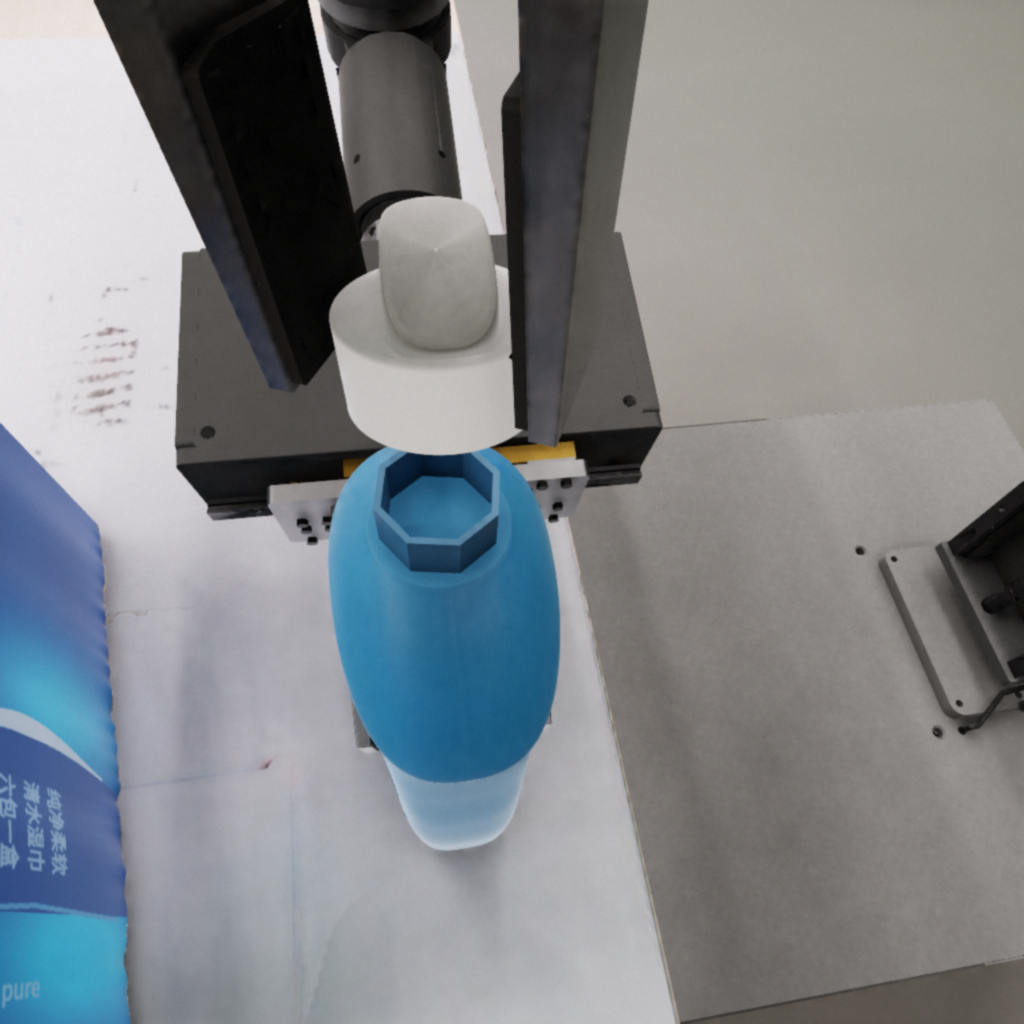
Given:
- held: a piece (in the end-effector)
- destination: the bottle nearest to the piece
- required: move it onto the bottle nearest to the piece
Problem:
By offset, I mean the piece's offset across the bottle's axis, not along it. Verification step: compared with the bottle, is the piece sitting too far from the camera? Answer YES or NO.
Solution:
NO

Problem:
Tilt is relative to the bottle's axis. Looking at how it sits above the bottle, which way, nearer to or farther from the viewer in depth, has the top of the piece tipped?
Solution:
Away from the viewer

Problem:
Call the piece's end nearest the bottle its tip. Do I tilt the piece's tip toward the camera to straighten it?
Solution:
No.

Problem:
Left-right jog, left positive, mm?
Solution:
2.1 mm

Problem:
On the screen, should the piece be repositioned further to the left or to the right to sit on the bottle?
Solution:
It should be repositioned further to the left.
